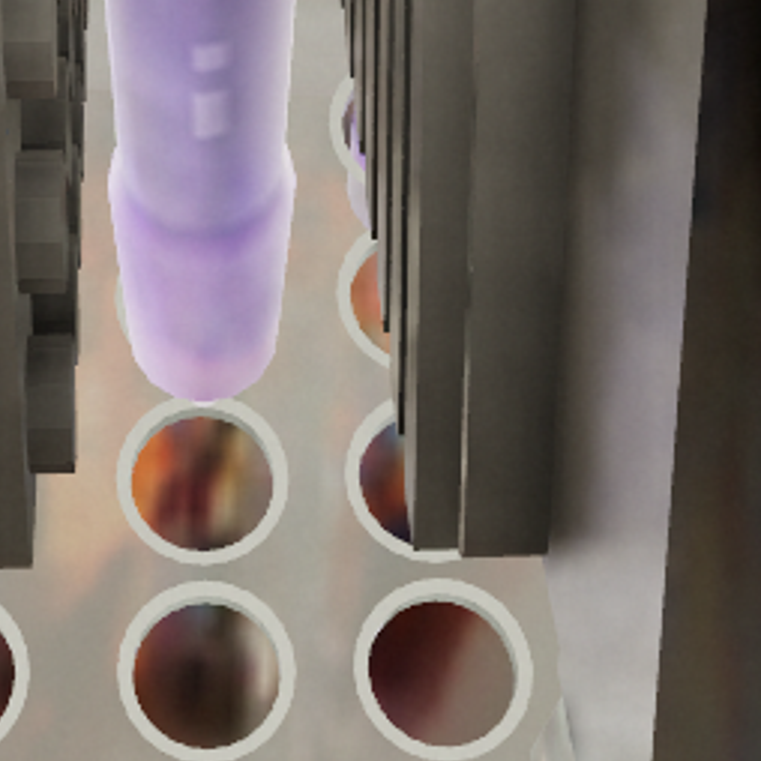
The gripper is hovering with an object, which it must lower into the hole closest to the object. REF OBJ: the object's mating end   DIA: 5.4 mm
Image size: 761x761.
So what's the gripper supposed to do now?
It's lined up and straight, so push it straight in.

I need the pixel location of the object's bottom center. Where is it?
[204, 398]

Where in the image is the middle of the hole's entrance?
[202, 477]

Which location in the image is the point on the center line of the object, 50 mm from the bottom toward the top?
[201, 143]

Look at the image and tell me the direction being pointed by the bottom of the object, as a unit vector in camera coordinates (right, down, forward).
[0.03, 0.48, 0.88]

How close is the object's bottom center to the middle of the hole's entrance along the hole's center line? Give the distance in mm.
Unclear from nearly end-on: roughly 14 to 37 mm. A look from the side would help.

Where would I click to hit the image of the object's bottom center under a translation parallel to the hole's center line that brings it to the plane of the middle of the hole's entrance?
[202, 458]

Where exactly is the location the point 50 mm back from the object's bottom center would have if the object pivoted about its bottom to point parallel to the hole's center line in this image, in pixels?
[209, 158]
